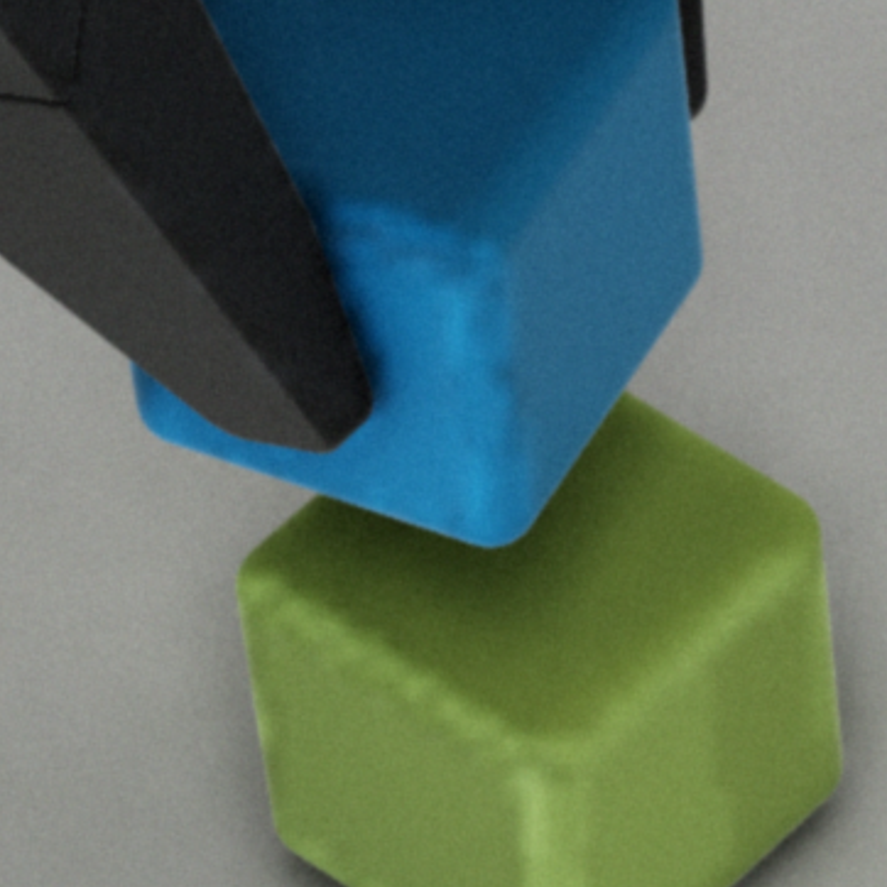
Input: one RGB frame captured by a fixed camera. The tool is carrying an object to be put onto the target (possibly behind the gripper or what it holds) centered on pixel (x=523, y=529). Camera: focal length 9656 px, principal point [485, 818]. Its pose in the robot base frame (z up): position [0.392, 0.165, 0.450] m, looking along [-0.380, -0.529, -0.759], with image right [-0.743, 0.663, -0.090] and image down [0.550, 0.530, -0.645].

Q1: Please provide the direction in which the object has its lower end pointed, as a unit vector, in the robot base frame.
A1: [0.01, 0.00, -1.00]
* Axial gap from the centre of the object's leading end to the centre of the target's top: 10.6 mm
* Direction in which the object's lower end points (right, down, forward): [0.09, 0.65, 0.75]
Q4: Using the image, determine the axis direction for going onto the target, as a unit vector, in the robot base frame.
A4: [0.00, 0.00, -1.00]
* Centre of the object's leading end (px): [425, 360]
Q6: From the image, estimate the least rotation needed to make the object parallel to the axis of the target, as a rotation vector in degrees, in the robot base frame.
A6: [0, 0, 0]
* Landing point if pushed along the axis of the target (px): [441, 481]
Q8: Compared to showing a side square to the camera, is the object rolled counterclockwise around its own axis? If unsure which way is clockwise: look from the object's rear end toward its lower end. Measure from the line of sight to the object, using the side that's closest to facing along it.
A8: No
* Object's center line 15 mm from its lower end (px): [401, 181]
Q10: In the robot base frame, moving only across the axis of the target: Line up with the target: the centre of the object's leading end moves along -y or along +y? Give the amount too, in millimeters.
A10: +y, 6.4 mm
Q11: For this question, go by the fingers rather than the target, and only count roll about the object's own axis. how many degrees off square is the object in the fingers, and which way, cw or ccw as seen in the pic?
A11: 11.9° ccw
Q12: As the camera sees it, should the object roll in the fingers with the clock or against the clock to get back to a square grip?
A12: with the clock
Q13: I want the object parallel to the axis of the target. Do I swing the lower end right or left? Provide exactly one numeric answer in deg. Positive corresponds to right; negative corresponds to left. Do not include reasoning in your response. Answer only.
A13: +0.2
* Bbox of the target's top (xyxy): [225, 310, 823, 755]
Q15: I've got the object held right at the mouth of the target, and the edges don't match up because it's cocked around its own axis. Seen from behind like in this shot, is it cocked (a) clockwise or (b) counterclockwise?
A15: b
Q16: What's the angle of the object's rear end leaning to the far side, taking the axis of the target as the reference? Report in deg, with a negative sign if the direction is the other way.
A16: +0.4
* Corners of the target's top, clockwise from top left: [225, 559], [512, 310], [823, 498], [535, 755]
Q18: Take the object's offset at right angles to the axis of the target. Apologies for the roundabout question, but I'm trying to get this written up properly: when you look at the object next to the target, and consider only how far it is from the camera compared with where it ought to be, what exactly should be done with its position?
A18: Move it closer to the camera
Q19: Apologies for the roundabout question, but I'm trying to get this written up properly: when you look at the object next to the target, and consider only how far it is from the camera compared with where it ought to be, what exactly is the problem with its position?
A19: It's too far from the camera
